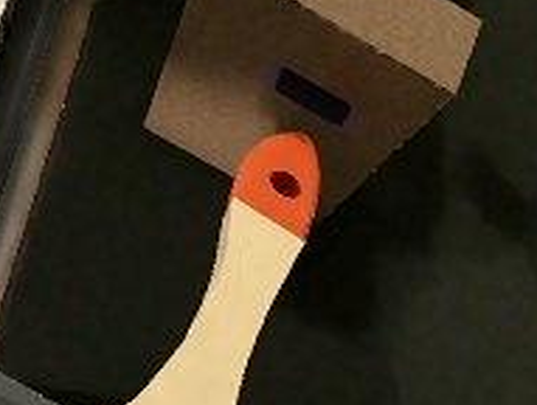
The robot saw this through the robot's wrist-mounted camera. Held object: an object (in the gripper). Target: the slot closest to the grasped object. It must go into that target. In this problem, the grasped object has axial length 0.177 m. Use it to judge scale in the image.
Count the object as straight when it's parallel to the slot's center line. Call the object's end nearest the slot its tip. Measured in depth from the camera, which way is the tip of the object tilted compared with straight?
Away from the camera
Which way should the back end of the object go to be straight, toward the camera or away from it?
Away from the camera, by 13°.
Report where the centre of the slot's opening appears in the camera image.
(312, 97)
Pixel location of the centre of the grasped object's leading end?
(301, 141)
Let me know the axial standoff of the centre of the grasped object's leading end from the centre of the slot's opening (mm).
16.0
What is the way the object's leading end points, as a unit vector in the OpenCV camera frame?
[0.36, -0.69, 0.63]
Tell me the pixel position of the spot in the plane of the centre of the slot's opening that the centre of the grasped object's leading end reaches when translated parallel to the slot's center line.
(320, 100)
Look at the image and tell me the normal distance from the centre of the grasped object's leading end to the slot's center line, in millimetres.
2.7
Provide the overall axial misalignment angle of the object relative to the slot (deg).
13
